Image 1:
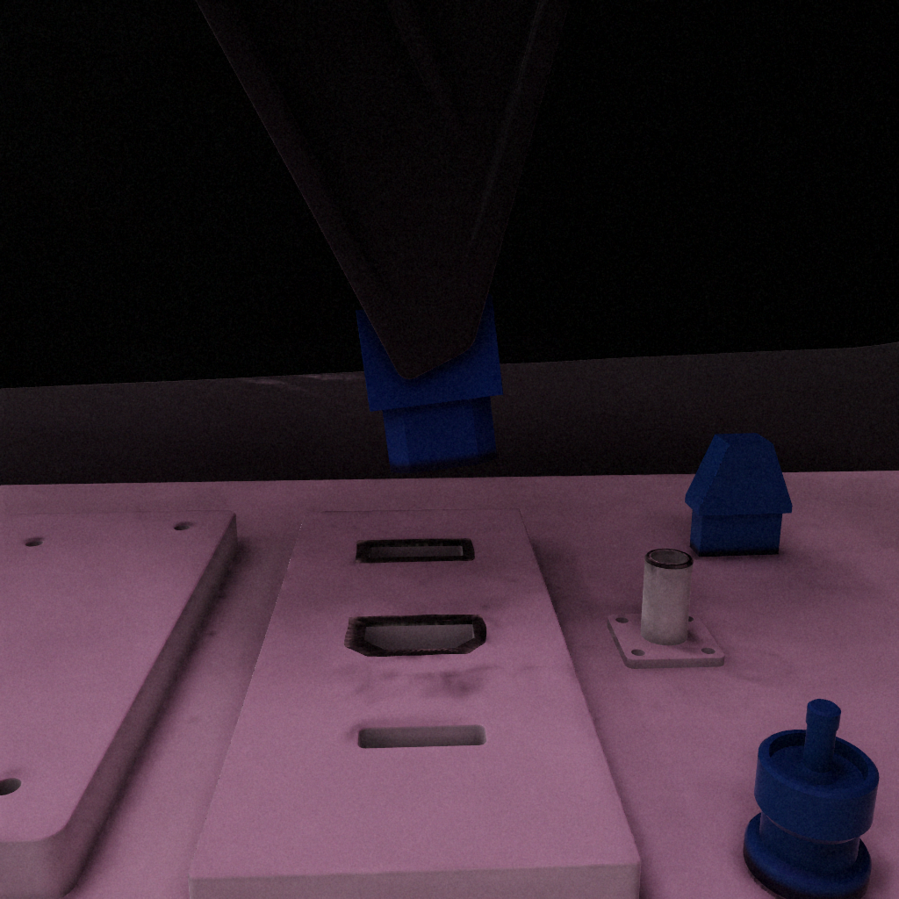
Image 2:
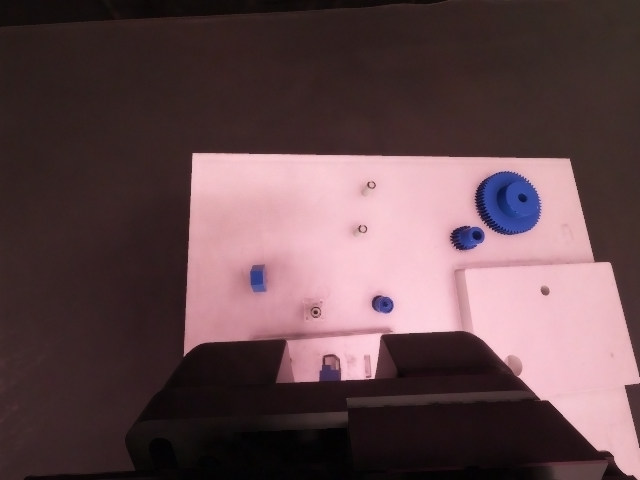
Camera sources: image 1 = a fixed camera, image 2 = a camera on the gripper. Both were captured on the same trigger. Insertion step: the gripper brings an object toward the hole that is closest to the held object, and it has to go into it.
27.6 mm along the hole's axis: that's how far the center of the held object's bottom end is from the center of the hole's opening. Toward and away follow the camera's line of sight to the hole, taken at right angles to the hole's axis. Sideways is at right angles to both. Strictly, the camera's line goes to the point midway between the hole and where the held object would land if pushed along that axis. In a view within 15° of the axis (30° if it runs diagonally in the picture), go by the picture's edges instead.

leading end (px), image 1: [443, 464]
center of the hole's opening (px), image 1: [419, 634]
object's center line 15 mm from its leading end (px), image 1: [432, 373]
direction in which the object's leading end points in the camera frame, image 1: [0.12, 0.98, 0.16]
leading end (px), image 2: [329, 378]
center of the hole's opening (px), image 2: [331, 369]
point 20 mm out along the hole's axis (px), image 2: [336, 379]
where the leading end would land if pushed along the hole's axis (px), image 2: [323, 364]
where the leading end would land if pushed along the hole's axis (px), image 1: [444, 617]
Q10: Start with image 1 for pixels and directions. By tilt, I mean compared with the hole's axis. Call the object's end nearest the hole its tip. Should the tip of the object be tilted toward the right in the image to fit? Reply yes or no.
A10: no
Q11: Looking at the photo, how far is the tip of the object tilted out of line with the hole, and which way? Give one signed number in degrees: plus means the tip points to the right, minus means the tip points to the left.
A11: 7°
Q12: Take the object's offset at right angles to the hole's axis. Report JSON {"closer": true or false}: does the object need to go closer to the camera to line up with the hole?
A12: {"closer": true}
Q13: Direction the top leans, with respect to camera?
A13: Away from the camera.
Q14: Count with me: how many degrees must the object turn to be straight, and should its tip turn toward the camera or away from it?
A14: 7 degrees, away from the camera.
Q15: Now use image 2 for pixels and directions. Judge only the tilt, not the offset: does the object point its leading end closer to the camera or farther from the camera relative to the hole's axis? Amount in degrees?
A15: closer, 4°
